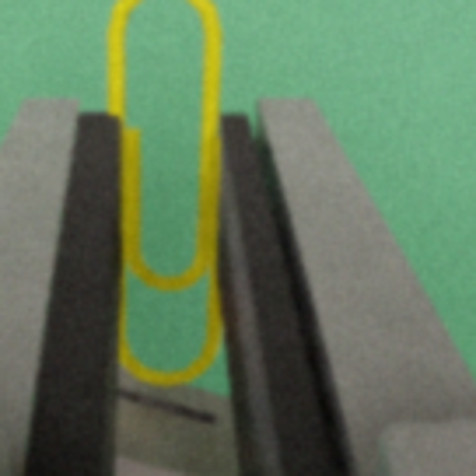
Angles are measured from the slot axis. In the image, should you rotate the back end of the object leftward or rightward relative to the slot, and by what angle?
Rightward, 13°
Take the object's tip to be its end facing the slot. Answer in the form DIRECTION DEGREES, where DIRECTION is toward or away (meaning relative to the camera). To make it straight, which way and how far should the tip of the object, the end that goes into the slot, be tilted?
toward 8
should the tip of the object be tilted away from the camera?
no
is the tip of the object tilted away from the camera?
yes
